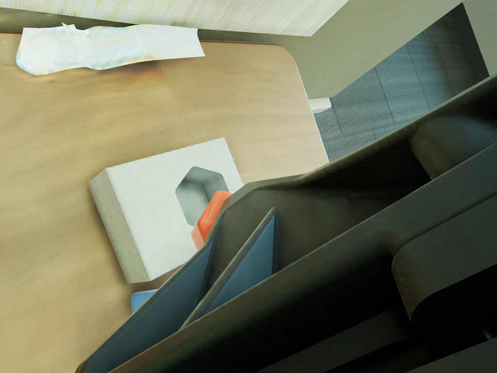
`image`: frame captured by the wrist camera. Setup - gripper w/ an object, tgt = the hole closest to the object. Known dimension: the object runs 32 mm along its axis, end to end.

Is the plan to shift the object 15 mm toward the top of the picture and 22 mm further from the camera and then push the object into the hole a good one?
Not yet. Swing the object's rear end 4° nearer to the camera, pivoting on its leading end. Then make that move, and slide it straight in.
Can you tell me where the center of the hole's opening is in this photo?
(205, 198)
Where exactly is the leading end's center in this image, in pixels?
(207, 236)
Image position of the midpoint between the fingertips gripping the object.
(258, 209)
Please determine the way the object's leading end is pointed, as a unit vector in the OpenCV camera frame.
[-0.67, 0.24, 0.70]
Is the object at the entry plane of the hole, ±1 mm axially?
No
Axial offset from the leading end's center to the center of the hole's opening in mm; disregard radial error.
25 mm
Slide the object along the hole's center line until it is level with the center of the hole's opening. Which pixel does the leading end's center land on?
(175, 244)
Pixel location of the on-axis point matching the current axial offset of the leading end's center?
(238, 185)
